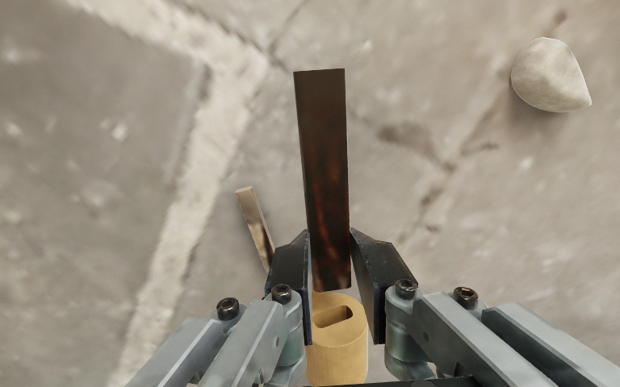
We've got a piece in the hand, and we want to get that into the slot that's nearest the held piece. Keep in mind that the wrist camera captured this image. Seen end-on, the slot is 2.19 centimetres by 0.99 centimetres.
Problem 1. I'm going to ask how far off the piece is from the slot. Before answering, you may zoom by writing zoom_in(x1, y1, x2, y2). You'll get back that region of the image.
zoom_in(210, 130, 440, 360)
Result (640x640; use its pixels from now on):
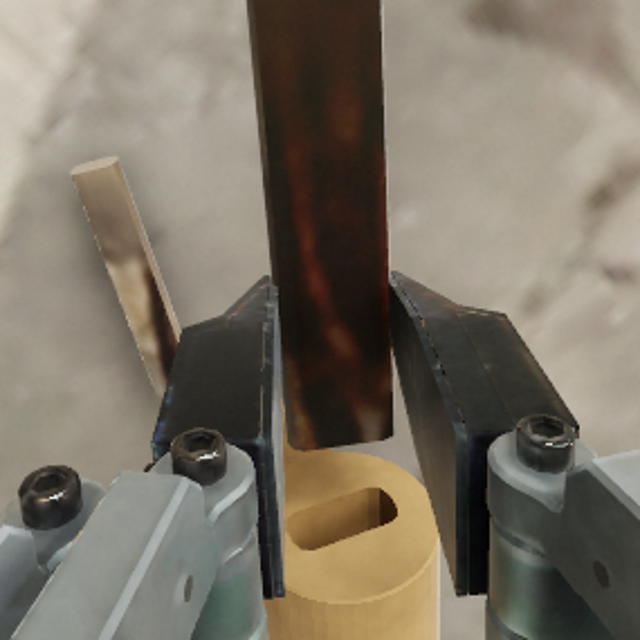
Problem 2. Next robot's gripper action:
Roll the piece 13° counterclockwise, as seen from its back end. Then slide it straight in.
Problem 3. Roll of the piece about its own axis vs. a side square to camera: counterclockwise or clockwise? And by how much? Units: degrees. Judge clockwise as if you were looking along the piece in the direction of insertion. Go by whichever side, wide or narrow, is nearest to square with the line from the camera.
Counterclockwise, 9°
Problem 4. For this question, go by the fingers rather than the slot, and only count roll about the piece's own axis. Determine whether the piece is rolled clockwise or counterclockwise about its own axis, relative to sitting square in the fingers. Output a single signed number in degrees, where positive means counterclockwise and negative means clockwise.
7
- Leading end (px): (340, 431)
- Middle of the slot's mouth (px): (342, 517)
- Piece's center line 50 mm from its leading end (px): (325, 177)
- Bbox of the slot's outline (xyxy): [286, 487, 398, 550]
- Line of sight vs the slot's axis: 45°
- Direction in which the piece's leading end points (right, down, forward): [0.08, 0.93, 0.35]
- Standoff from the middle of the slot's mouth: 21 mm
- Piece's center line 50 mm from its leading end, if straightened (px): (327, 177)
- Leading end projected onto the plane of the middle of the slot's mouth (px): (345, 518)
